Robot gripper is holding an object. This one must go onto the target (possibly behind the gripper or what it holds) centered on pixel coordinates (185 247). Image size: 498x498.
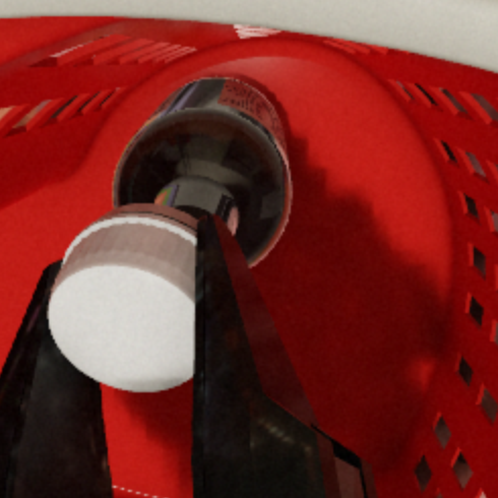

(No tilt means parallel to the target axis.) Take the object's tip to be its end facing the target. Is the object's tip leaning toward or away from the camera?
It's leaning toward the camera.

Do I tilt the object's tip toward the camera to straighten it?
No.

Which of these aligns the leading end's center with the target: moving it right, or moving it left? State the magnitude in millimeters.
3.5 mm right

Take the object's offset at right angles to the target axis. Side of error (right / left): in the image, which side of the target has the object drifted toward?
Left

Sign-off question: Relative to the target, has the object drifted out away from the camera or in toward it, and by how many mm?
In toward the camera, 1.2 mm

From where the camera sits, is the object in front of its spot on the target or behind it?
in front

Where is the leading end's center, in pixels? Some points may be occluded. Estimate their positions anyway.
(154, 267)

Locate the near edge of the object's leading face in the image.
(173, 205)

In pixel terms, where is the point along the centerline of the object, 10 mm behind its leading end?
(136, 309)

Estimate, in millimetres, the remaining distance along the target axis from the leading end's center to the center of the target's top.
13.8 mm

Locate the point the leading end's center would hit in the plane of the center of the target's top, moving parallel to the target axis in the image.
(167, 234)
